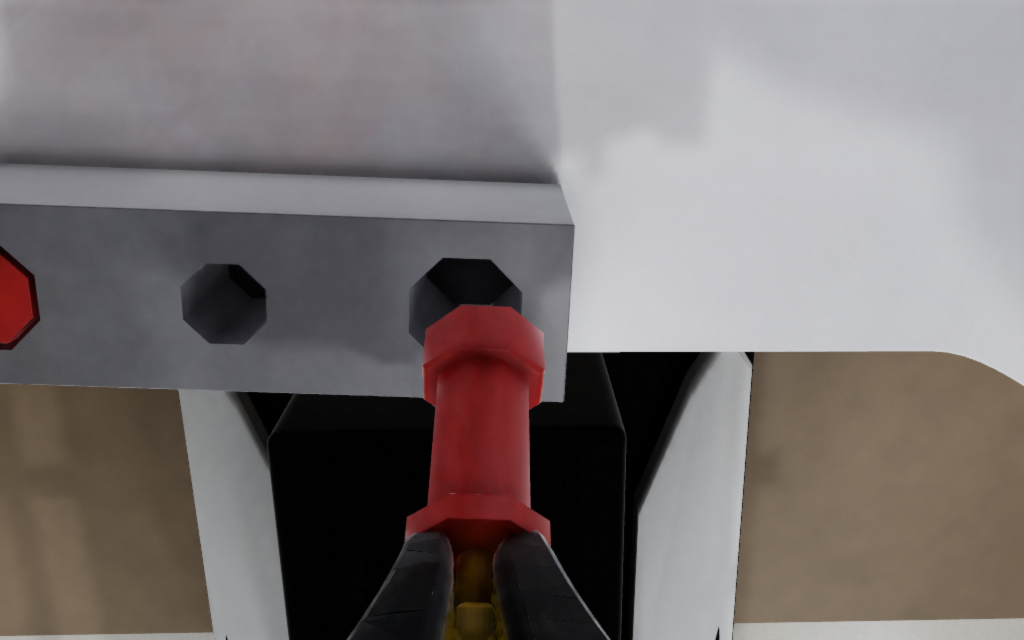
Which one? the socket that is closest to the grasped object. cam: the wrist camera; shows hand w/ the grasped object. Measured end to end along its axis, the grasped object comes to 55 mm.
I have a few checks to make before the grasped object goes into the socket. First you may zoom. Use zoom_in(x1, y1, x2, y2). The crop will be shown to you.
zoom_in(180, 60, 760, 640)
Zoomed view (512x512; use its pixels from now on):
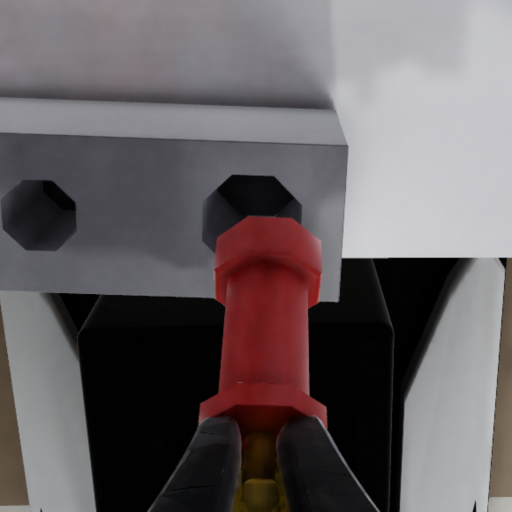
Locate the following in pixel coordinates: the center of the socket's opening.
(251, 223)
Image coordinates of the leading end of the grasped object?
(268, 250)
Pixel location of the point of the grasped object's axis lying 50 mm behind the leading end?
(260, 503)
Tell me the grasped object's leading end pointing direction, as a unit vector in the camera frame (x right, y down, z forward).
[0.00, -0.70, 0.72]
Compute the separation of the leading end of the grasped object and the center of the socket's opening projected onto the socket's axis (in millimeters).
24.1 mm
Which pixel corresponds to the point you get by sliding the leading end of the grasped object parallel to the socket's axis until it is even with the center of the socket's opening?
(271, 212)
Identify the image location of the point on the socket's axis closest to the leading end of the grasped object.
(246, 262)
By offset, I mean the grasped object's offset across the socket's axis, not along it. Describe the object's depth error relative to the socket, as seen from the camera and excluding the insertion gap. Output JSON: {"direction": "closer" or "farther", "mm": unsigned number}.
{"direction": "closer", "mm": 2.9}
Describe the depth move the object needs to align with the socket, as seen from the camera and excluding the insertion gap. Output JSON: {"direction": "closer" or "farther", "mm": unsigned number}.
{"direction": "farther", "mm": 2.9}
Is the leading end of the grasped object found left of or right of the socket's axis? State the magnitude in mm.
Right, 3.9 mm
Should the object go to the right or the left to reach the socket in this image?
The left
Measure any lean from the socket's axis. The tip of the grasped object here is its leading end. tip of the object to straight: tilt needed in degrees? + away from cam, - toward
+26°
